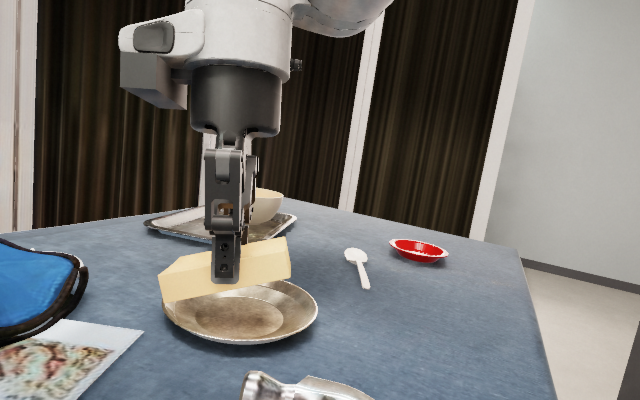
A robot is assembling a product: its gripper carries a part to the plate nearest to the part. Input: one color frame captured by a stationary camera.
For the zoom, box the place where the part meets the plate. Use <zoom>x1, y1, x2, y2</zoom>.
<zoom>30, 20, 410, 400</zoom>
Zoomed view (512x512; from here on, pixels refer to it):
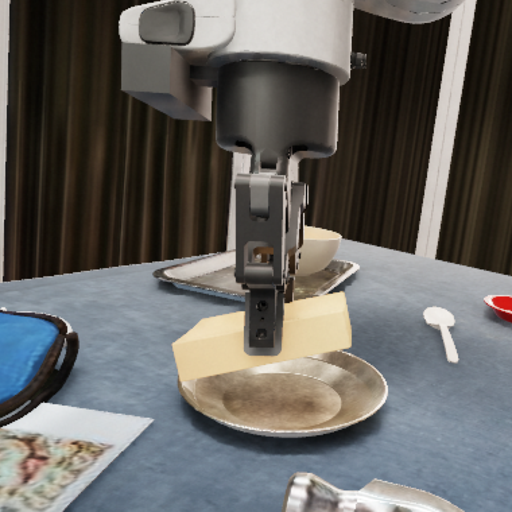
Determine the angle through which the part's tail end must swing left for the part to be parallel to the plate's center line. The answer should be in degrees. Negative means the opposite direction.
-17
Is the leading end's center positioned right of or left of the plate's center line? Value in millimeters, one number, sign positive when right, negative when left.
-10.4
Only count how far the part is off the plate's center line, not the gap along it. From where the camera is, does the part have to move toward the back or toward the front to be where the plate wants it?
back
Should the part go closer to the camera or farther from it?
Farther
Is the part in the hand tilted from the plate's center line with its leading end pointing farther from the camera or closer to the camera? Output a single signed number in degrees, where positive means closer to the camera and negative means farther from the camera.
7
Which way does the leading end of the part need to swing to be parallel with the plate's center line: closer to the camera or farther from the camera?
Farther
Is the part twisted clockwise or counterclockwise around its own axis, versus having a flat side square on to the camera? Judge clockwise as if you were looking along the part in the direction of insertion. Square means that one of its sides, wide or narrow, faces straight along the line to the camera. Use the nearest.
Clockwise
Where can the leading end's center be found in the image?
(274, 349)
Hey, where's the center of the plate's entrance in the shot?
(287, 377)
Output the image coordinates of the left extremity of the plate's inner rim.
(183, 370)
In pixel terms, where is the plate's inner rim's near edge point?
(283, 429)
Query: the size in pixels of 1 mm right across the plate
1.5
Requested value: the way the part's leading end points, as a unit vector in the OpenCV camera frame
[0.18, 0.98, 0.08]
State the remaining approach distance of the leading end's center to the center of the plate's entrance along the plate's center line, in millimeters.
21.9 mm
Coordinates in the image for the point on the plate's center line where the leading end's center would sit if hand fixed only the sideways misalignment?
(290, 346)
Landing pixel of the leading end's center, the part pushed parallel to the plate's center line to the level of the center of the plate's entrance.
(270, 380)
